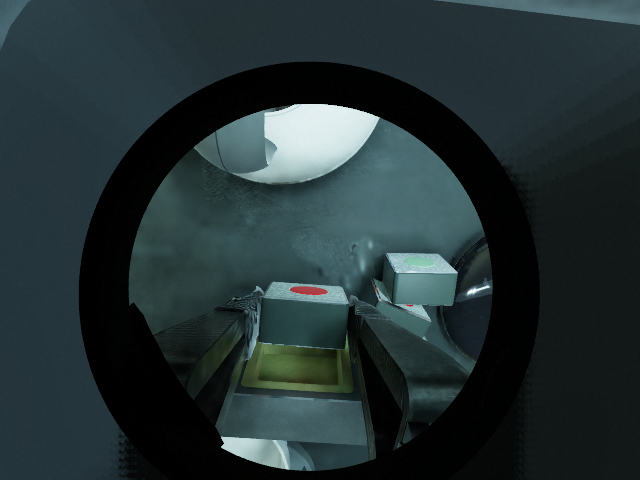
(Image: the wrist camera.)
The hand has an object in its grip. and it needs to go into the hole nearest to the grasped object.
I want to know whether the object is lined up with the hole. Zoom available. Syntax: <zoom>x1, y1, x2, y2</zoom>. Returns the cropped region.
<zoom>190, 260, 370, 440</zoom>
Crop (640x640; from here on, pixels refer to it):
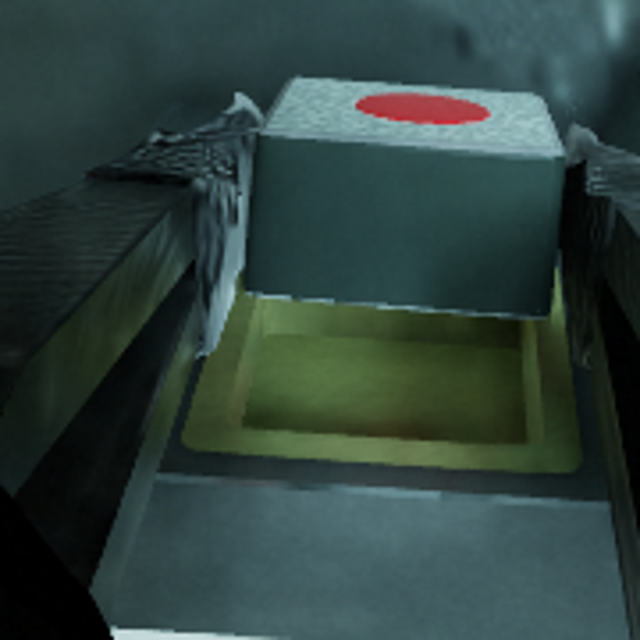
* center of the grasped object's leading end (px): (401, 268)
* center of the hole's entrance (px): (394, 341)
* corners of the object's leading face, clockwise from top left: (276, 220), (529, 241), (557, 328), (237, 301)
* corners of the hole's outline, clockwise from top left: (268, 256), (529, 274), (550, 449), (221, 427)
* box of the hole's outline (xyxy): [221, 256, 550, 449]
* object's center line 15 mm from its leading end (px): (411, 157)
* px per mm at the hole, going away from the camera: 4.4
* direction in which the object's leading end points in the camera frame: [-0.09, 1.00, 0.01]
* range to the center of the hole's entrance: 17.2 cm
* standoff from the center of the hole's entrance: 12.7 mm
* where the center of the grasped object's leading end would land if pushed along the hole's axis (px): (394, 349)
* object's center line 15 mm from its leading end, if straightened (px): (409, 167)
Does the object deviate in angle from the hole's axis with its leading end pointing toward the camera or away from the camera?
toward
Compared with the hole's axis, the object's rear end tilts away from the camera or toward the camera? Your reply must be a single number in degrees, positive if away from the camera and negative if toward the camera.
15
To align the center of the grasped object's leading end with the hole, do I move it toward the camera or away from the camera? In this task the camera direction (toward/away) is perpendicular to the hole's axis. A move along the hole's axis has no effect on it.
away
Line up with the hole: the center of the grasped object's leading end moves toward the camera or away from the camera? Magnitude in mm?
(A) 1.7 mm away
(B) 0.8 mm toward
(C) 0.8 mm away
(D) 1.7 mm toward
A
